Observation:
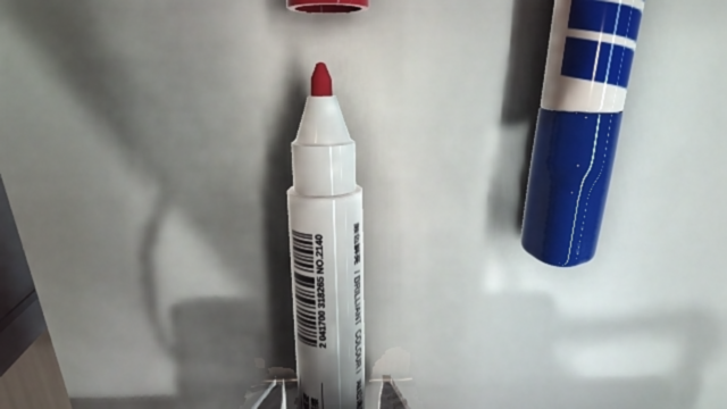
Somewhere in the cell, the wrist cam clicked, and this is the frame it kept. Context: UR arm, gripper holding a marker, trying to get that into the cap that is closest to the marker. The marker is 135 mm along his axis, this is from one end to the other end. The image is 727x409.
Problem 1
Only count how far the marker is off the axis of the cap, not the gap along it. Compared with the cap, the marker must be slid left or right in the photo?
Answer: Right
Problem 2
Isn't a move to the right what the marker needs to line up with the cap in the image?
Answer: Yes
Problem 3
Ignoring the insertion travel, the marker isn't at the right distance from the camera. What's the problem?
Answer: It's too close to the camera.
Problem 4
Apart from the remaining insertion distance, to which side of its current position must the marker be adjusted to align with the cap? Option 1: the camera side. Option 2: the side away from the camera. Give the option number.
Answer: 2
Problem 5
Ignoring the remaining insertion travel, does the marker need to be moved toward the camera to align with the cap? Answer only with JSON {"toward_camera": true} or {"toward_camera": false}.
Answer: {"toward_camera": false}
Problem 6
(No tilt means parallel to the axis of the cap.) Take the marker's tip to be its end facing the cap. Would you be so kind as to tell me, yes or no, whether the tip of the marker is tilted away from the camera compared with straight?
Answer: Yes
